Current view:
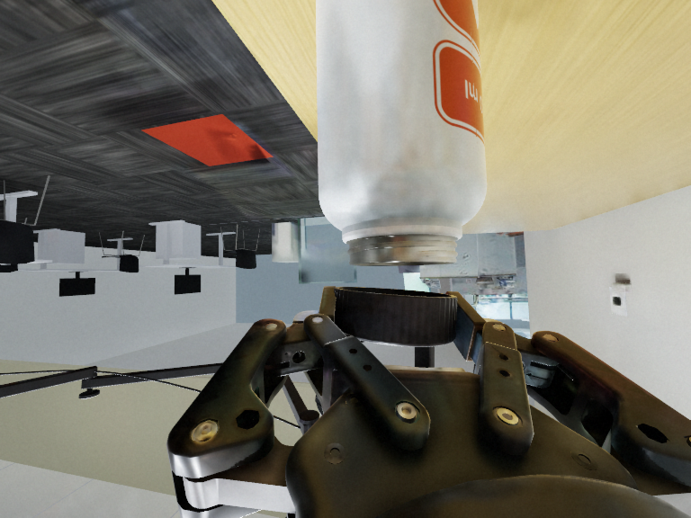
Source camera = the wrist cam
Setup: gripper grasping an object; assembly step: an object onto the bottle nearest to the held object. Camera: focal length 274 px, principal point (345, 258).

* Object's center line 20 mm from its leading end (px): (391, 326)
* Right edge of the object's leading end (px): (456, 295)
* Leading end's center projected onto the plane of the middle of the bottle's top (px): (392, 264)
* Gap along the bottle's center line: 0.0151 m
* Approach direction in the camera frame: [-0.01, -1.00, 0.06]
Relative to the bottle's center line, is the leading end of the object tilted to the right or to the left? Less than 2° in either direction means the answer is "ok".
Right
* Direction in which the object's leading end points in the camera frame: [0.07, -1.00, 0.05]
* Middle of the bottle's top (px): (400, 264)
